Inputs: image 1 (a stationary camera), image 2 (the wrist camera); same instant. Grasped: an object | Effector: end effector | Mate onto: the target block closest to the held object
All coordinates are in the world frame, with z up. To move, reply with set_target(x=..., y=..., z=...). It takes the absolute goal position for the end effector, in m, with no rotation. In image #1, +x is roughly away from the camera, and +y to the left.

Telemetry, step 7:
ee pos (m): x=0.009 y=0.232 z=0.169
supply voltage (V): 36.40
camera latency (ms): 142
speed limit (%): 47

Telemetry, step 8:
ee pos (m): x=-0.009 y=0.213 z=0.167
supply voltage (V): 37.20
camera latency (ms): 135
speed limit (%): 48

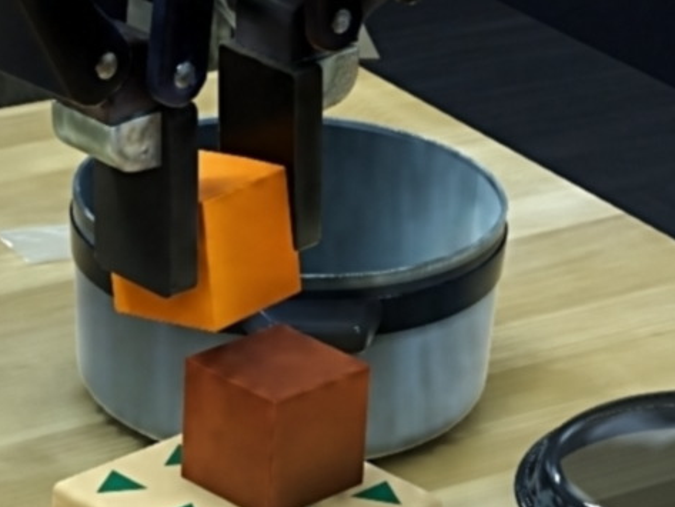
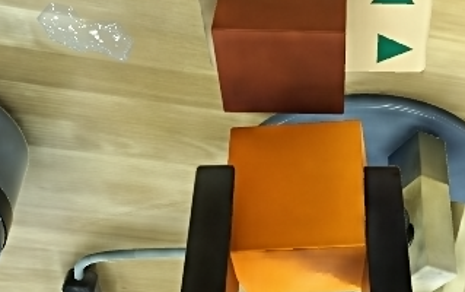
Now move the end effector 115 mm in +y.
set_target(x=-0.009, y=0.328, z=0.167)

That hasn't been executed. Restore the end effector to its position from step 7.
set_target(x=0.009, y=0.232, z=0.169)

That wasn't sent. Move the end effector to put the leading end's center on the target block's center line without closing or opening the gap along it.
set_target(x=-0.017, y=0.200, z=0.167)
